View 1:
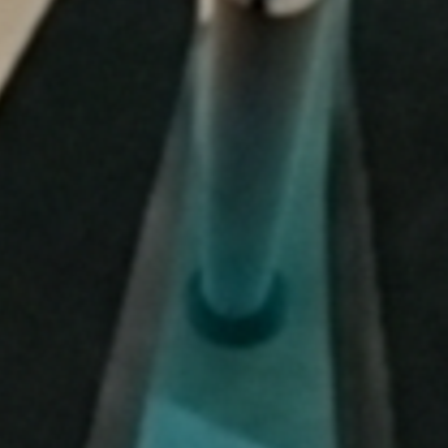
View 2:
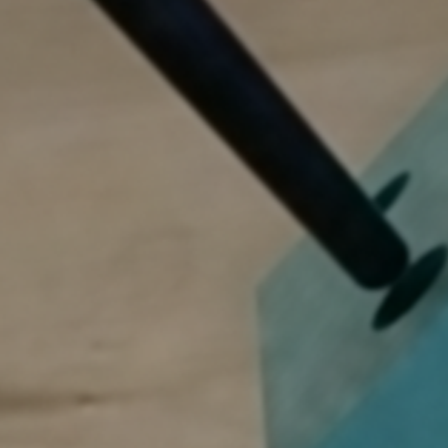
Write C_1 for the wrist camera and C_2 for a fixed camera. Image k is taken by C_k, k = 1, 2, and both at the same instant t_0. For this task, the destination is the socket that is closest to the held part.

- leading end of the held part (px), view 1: [234, 289]
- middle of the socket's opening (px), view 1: [237, 302]
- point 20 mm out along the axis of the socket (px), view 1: [246, 178]
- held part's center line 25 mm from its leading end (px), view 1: [243, 219]
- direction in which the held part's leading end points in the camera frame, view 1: [-0.09, 0.25, 0.96]
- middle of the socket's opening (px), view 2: [410, 287]
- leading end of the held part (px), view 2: [389, 273]
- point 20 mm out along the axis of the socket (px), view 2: [251, 150]
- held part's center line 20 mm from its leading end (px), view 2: [265, 131]
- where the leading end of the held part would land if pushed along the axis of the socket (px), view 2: [409, 290]
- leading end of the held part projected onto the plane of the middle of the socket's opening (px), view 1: [233, 304]
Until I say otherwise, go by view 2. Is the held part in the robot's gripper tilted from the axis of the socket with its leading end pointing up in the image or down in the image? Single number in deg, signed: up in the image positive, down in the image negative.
-7
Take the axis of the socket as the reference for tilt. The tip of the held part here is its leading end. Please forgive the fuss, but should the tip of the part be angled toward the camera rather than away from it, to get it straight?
Yes
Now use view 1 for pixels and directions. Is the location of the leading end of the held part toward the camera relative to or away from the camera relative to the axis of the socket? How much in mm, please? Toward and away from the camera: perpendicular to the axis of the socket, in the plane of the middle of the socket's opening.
0.3 mm toward
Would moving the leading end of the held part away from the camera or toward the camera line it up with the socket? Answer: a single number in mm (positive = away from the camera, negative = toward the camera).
0.3
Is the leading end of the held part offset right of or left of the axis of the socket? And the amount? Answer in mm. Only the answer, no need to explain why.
0.4 mm left
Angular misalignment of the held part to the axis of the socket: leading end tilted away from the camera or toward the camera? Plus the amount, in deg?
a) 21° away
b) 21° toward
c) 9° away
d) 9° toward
a
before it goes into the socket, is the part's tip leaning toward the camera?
no
